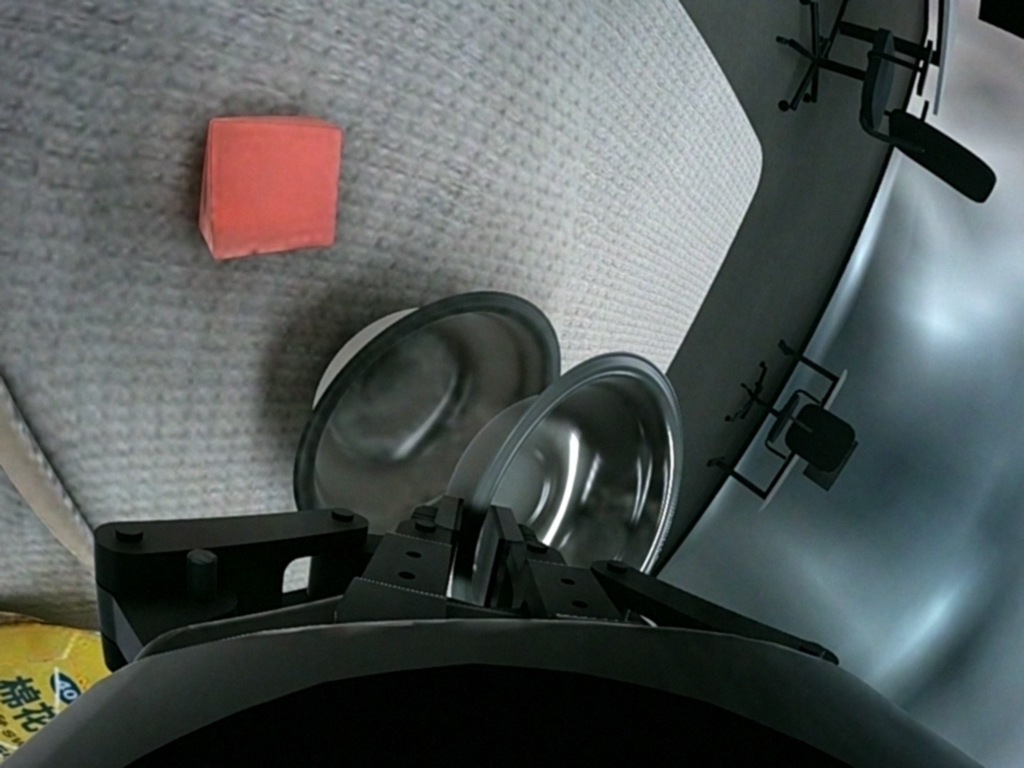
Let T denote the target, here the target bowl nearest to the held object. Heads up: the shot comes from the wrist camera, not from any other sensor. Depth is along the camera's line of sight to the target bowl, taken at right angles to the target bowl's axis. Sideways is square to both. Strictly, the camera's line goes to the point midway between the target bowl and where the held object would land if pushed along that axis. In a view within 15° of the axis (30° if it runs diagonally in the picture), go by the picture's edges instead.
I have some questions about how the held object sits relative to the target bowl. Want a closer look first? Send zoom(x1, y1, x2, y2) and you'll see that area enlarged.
zoom(220, 160, 700, 640)
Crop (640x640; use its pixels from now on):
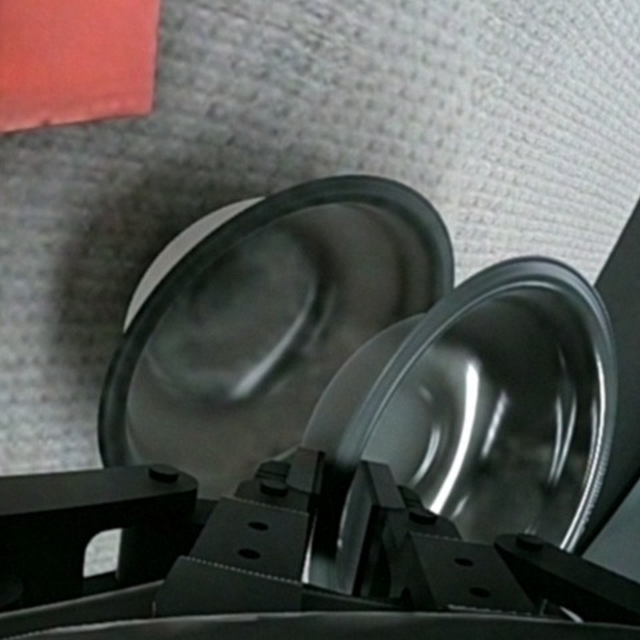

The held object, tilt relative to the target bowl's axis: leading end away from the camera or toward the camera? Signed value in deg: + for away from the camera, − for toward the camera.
16

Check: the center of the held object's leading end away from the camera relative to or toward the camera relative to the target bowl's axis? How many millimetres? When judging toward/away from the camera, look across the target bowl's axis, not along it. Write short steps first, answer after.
Leading end at [392, 442], target bowl at [300, 376]
Gap along the axis ≈ 26.4 mm
Pushed straight in, it lands at [341, 394]
Its miss has a component of 42.5 px away from the camera
Scale that way ≈ 1.7 px/mm
Offset = 42.5 / 1.7 = 25.0 mm
=> away, 25.0 mm

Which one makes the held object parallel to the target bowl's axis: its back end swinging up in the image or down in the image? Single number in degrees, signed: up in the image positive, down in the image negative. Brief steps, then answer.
Leading end at [392, 442]
30 mm back along its center line: [462, 476]
If it were straight, that would be at [457, 503]
The difference has a component of 23.1 px up in the image
At about 3.36 px/mm, that's 23.1 / 3.36 = 6.9 mm
Its back end leans asin(6.9 / 30) = 13° that way, so its leading end points down in the image
=> -13

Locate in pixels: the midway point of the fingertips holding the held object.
[333, 503]

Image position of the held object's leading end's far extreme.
[442, 482]

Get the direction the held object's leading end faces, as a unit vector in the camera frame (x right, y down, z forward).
[-0.68, -0.18, 0.71]

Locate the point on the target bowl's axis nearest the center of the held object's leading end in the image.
[353, 429]

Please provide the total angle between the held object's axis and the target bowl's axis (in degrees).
21°
